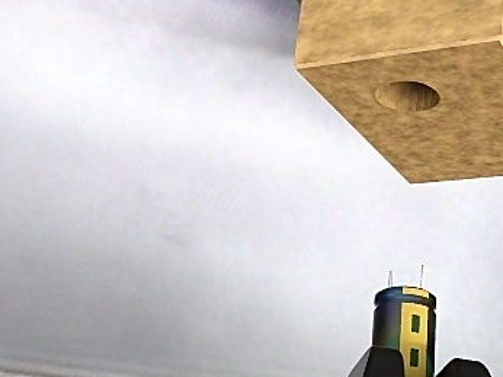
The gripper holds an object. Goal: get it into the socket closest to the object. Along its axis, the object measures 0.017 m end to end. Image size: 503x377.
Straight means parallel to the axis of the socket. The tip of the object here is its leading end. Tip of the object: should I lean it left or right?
Right.
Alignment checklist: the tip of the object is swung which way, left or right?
left
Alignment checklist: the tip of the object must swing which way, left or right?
right
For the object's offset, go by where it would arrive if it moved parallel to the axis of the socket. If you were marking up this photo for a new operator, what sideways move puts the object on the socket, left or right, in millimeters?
Left, 1.9 mm
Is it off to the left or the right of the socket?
right
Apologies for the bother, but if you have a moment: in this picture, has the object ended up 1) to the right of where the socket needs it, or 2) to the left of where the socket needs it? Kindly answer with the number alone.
1
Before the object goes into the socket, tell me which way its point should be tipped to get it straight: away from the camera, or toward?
Toward
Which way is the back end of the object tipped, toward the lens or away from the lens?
Toward the lens
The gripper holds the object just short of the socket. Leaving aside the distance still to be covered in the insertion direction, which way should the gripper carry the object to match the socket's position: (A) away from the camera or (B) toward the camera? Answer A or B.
A
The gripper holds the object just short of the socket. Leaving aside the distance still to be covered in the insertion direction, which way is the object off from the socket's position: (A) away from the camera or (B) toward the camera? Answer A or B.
B
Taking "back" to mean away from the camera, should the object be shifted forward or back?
back
